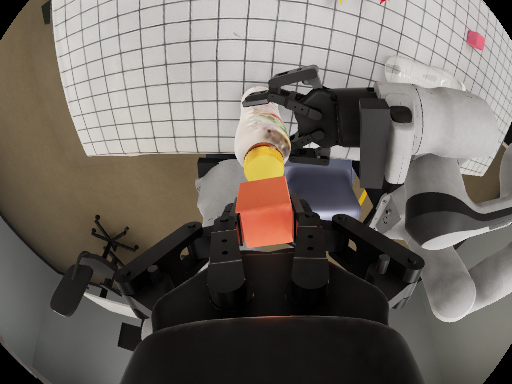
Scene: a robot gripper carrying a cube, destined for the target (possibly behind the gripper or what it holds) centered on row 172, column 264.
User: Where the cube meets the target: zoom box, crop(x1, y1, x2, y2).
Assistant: crop(190, 110, 360, 280)
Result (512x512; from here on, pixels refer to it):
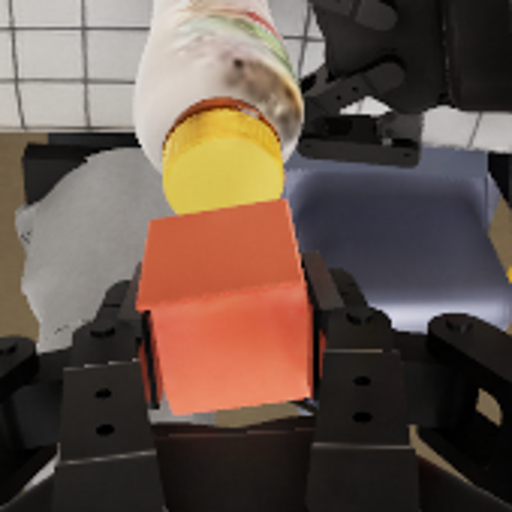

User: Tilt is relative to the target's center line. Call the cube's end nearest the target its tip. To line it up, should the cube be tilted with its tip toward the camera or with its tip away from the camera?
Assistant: Tilt it 9° with its tip toward the camera.

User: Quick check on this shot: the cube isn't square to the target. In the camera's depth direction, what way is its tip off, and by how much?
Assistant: Away from the camera, 9°

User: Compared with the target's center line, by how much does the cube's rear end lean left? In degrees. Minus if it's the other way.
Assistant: 1

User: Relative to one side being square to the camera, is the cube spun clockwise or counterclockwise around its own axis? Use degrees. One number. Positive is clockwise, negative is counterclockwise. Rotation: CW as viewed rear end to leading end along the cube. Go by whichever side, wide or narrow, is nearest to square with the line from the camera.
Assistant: -8

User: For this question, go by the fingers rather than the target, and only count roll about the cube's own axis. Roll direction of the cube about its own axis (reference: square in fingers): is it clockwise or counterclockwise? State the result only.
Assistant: counterclockwise

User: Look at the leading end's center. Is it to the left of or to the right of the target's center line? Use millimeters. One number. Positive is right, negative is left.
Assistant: 0.0

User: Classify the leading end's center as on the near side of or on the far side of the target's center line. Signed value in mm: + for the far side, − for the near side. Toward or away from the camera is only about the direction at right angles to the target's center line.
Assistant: -3.5

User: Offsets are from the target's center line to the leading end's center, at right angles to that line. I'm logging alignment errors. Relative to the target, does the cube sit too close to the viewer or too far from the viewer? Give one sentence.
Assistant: It sits too close to the viewer.

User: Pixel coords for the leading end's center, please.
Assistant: [228, 263]

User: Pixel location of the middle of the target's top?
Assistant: [223, 187]

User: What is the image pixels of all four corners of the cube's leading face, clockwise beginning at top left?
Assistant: [147, 218], [286, 195], [301, 304], [178, 322]

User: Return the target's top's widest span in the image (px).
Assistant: 120

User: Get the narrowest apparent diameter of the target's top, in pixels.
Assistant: 94

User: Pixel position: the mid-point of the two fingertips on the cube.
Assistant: [231, 301]

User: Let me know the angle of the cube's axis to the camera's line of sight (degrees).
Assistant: 36

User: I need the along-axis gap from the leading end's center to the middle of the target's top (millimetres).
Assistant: 37.4

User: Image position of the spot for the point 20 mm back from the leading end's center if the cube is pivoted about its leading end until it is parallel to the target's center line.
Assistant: [232, 322]

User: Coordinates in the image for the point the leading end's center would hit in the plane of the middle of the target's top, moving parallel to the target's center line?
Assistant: [223, 178]

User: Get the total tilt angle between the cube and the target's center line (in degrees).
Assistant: 9

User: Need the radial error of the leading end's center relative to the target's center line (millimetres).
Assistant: 3.5
